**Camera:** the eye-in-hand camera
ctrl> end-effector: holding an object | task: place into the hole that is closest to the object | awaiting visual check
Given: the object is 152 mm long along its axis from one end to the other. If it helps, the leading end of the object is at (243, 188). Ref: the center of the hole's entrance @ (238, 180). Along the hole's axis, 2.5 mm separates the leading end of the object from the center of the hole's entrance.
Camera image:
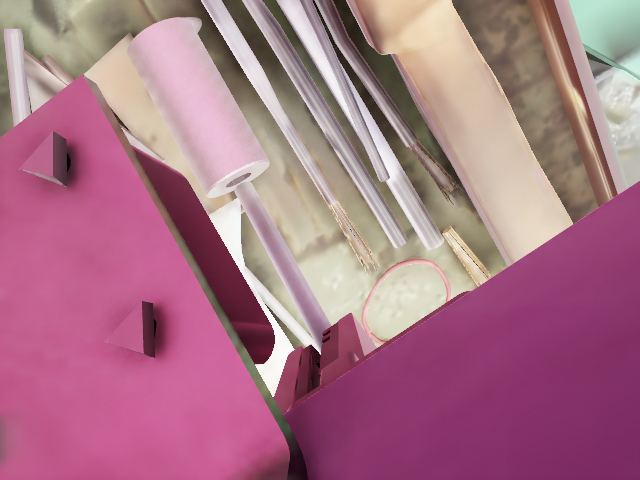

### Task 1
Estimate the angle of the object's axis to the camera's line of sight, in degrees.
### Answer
56.4
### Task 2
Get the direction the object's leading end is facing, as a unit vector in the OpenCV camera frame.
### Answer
[-0.46, -0.77, 0.44]
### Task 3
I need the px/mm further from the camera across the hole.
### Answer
0.8
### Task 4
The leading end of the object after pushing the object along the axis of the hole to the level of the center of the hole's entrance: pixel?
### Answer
(238, 179)
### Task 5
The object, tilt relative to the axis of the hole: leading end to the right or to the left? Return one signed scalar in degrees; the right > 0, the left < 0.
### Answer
0.0
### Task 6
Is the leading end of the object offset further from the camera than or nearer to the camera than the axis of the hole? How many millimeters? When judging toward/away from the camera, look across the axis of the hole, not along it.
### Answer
1.0 mm nearer
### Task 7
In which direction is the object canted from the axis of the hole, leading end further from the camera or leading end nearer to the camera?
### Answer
further
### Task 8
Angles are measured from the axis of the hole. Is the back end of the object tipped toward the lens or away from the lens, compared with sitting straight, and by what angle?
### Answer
Toward the lens, 22.7°
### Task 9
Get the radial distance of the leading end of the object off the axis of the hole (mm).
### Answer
1.0
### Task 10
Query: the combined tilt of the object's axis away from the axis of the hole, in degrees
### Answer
22.7
